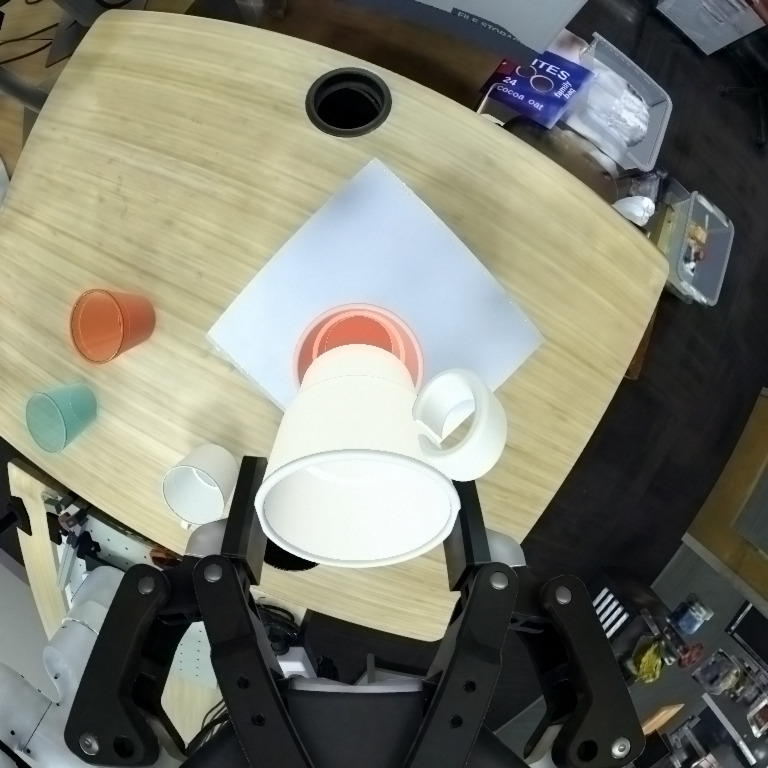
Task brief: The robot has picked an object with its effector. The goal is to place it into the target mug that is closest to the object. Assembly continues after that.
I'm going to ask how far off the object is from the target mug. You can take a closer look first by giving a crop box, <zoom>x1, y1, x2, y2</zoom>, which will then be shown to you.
<zoom>210, 270, 570, 630</zoom>
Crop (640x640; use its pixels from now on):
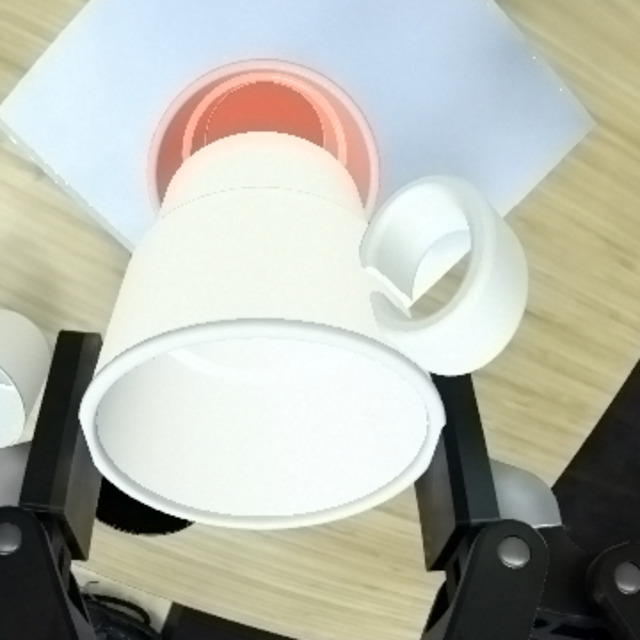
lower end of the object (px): (262, 212)
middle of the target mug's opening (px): (263, 177)
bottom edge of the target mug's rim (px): (265, 280)
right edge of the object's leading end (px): (359, 211)
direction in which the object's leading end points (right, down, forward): [-0.05, -0.60, 0.80]
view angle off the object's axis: 38°
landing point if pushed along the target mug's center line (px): (262, 195)
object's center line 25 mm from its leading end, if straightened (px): (261, 243)
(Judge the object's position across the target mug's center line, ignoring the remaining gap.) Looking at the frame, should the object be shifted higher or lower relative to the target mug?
Higher
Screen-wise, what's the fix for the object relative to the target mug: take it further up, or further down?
Take it further up on the screen.
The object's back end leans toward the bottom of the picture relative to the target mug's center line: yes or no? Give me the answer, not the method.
yes
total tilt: 23°
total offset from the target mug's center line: 5 mm
